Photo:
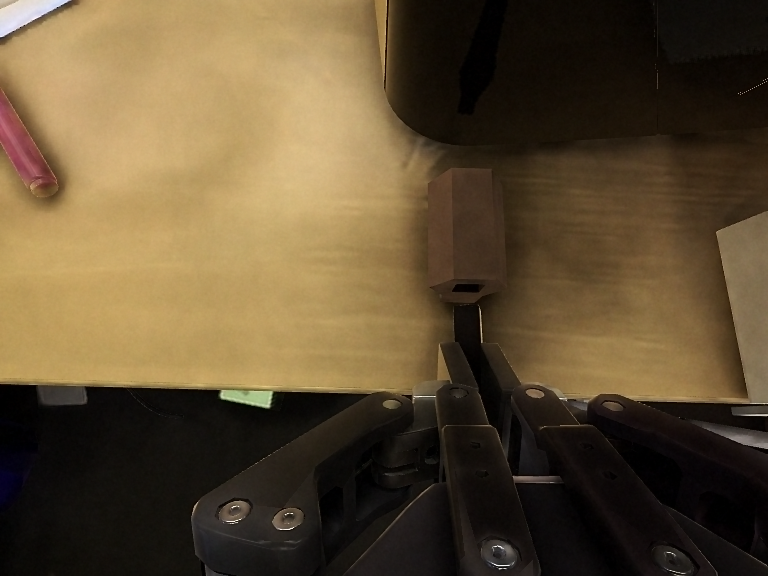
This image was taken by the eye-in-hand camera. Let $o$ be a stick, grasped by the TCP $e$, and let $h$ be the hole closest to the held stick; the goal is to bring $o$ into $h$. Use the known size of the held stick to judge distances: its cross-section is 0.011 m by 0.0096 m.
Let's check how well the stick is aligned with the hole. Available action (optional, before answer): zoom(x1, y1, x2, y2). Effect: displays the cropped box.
zoom(390, 240, 530, 380)
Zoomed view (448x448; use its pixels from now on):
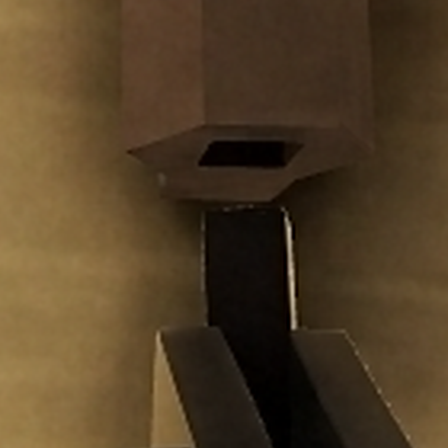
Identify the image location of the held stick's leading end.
(246, 215)
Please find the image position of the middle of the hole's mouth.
(249, 154)
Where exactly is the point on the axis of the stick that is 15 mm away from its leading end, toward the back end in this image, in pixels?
(252, 342)
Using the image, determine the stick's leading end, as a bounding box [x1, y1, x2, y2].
[200, 202, 291, 226]
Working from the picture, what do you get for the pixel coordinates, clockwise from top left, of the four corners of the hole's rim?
(212, 140), (306, 142), (283, 168), (195, 166)
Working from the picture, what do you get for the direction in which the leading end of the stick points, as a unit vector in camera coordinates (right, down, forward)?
[0.00, -0.97, 0.25]
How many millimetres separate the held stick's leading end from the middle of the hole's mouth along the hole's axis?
7 mm
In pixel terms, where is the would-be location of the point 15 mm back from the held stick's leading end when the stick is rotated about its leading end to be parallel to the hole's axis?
(250, 342)
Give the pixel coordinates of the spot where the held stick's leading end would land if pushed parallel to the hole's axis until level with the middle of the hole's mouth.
(245, 154)
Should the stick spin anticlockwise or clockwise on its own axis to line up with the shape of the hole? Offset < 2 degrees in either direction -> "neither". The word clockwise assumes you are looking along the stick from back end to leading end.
Clockwise
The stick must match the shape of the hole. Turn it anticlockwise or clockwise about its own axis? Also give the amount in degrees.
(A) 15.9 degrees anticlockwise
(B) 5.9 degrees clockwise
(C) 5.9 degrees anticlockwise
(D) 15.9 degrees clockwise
D
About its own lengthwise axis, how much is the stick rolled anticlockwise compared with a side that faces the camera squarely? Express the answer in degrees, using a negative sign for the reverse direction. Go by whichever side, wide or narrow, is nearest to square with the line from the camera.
4.5
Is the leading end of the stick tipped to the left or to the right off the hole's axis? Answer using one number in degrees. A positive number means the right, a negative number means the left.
-1.1
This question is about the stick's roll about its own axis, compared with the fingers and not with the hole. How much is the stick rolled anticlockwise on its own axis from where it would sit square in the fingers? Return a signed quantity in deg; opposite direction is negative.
14.6
